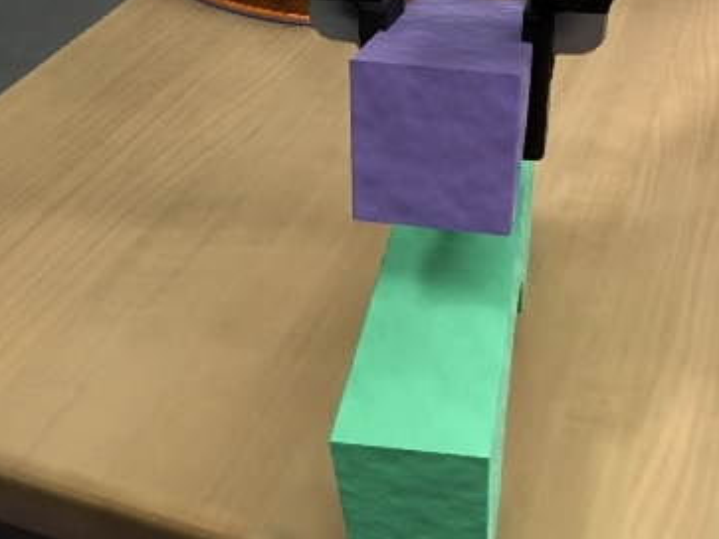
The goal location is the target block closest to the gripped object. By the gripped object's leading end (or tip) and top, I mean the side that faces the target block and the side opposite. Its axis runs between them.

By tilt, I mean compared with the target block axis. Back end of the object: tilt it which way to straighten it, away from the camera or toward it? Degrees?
Toward the camera, 15°

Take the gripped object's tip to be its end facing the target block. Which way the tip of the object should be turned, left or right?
It should be turned to the right.
